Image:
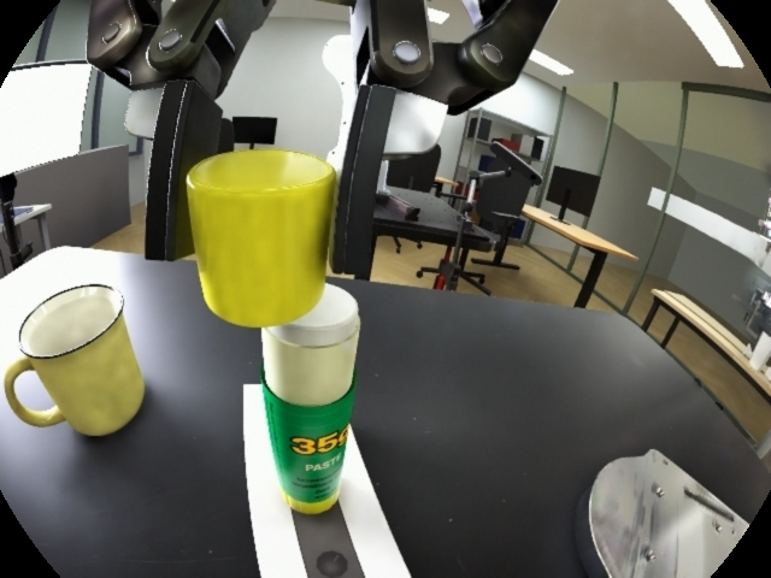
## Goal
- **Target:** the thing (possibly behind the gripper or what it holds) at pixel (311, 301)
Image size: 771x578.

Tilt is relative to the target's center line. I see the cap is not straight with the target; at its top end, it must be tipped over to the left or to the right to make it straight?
It must be tipped to the right.

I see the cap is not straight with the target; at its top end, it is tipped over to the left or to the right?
It is tipped to the left.

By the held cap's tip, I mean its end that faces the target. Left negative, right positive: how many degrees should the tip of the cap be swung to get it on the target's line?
-2°

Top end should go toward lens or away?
away

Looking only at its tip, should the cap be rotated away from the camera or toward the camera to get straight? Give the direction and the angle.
Toward the camera, 12°

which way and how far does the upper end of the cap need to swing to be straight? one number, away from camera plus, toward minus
+12°

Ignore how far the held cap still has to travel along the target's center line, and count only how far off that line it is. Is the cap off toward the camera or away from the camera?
toward the camera

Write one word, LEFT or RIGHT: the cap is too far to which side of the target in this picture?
LEFT

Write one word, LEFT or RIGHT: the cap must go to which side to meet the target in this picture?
RIGHT

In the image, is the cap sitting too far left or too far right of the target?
Left
